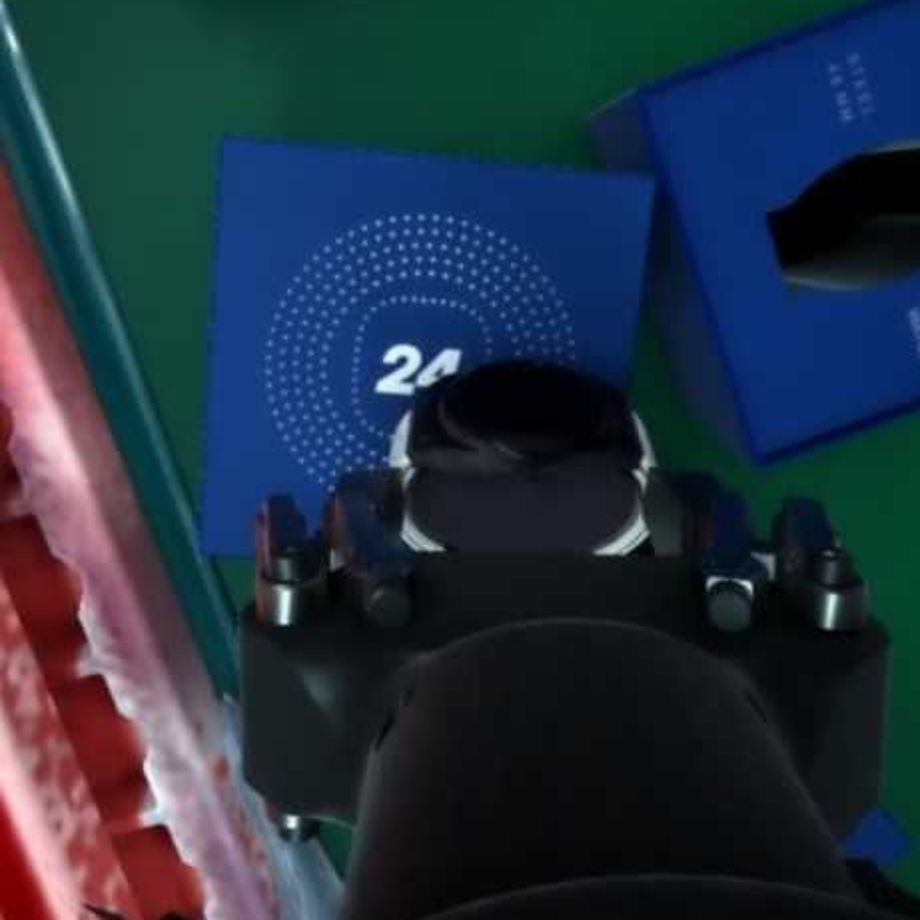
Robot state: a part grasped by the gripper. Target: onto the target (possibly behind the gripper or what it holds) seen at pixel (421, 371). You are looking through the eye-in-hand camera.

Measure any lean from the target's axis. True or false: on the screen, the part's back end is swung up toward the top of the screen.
False

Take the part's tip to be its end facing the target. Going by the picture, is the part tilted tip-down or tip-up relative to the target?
tip-up

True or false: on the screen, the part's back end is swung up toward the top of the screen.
False

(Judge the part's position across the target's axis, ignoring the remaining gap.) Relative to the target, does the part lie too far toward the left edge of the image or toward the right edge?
It lies too far toward the right edge.

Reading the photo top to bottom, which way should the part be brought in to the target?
Toward the bottom

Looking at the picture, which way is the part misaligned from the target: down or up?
Up

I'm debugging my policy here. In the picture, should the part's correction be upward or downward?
Downward

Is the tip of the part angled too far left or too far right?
Too far right
